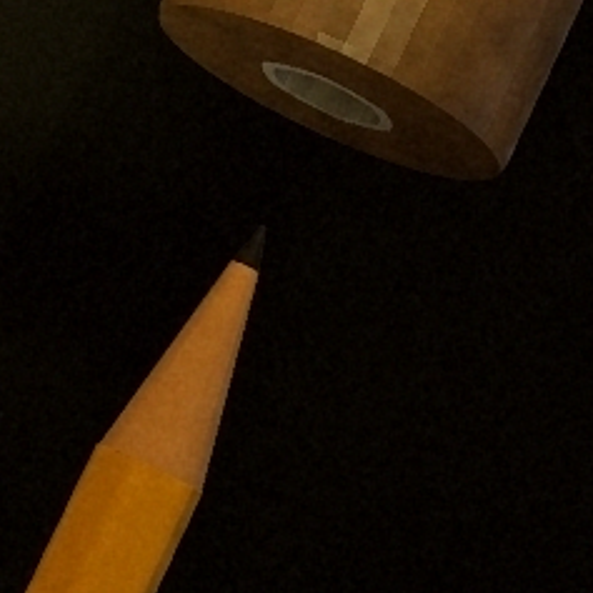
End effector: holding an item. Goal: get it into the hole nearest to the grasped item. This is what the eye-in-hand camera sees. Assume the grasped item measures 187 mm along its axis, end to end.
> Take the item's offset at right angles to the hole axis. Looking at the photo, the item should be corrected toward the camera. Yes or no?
No
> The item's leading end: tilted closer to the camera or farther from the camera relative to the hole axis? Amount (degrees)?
Farther, 5.0°
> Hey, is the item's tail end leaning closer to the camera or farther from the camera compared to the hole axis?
Closer
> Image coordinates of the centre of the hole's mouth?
(326, 96)
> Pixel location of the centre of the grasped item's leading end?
(264, 226)
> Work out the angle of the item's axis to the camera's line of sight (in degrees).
77.8°
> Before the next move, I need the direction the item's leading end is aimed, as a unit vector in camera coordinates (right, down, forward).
[0.43, -0.89, 0.16]
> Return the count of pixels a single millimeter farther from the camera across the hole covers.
3.3
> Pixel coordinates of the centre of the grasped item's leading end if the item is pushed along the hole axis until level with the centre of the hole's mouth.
(331, 84)
